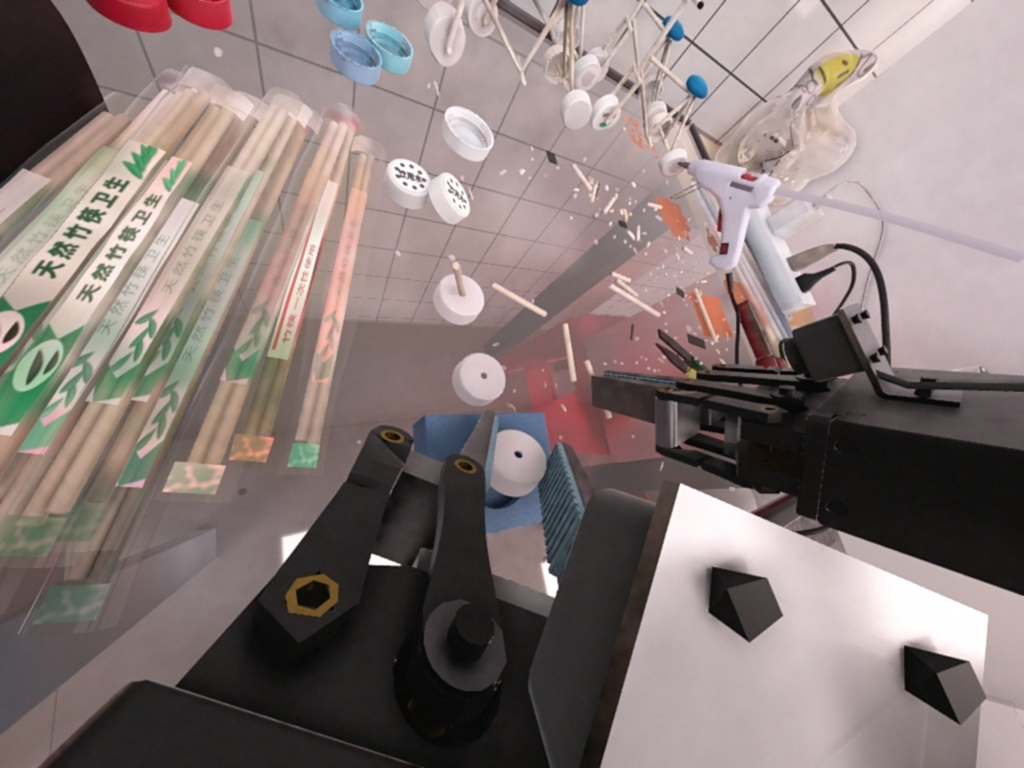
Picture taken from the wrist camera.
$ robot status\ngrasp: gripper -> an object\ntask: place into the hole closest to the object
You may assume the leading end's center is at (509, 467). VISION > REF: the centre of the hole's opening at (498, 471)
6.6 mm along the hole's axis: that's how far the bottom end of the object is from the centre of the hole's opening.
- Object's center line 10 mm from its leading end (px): (517, 455)
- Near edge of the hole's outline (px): (465, 478)
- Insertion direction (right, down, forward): [-0.49, 0.31, 0.82]
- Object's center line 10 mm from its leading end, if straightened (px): (520, 464)
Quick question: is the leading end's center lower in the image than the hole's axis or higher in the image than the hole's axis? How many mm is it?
0.9 mm higher
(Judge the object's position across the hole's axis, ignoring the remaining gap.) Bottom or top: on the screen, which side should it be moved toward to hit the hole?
bottom
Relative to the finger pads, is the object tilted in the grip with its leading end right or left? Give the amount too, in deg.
0 degrees
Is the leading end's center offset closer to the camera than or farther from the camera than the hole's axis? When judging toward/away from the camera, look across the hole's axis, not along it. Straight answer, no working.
Farther
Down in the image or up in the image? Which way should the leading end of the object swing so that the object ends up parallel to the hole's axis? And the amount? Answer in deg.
25 degrees up
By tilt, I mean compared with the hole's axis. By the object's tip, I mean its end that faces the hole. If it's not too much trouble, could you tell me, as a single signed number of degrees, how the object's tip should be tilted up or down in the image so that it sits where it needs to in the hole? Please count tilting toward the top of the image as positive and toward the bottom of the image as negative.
+25°
